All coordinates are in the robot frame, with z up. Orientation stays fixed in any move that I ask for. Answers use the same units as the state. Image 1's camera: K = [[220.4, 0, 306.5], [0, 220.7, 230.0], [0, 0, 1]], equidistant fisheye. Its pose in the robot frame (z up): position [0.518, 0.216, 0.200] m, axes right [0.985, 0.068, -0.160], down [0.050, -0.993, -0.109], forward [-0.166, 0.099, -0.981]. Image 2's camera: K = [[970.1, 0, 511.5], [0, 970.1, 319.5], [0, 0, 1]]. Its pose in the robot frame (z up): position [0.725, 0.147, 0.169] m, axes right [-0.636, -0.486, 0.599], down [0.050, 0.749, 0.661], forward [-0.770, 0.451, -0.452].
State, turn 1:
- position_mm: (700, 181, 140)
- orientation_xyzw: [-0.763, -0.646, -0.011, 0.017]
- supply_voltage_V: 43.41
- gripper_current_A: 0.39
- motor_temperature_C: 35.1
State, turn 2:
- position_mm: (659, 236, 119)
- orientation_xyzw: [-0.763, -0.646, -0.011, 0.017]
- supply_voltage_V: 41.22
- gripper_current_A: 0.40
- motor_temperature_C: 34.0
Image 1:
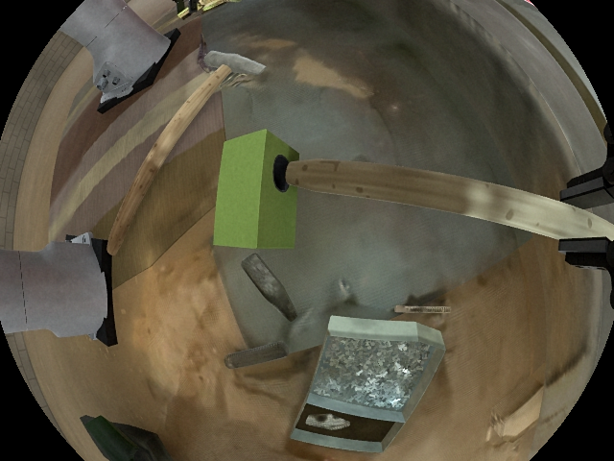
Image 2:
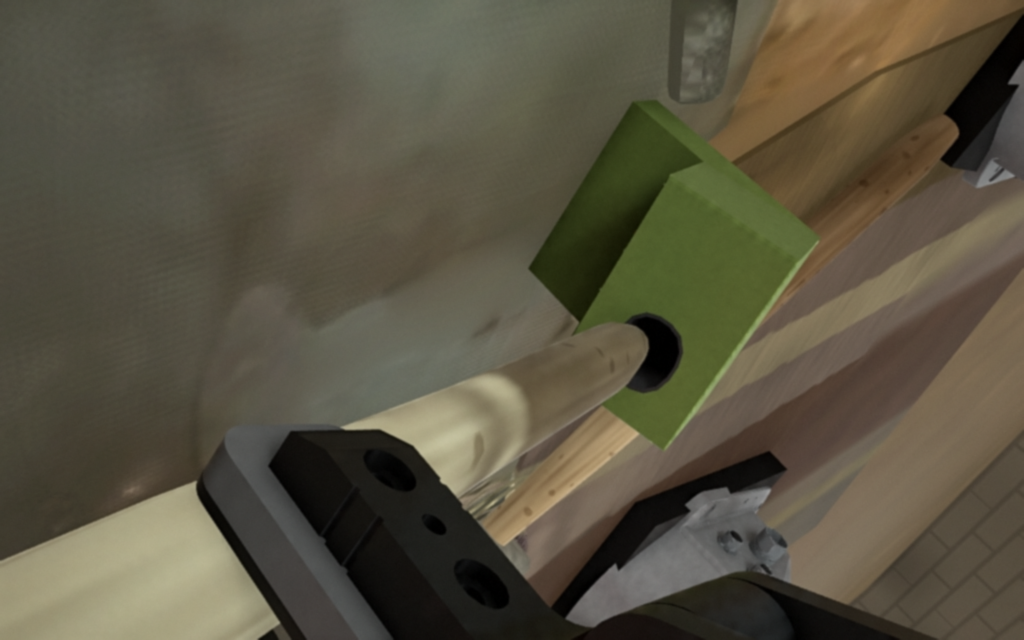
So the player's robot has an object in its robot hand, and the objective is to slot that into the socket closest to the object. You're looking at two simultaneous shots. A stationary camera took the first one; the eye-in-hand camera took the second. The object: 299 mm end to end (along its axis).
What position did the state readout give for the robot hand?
(659, 236, 119)
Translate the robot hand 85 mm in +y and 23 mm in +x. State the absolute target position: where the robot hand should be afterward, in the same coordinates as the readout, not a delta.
(682, 321, 119)
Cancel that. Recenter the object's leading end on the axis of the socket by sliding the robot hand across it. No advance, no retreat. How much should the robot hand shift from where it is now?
(-1, -1, 5)
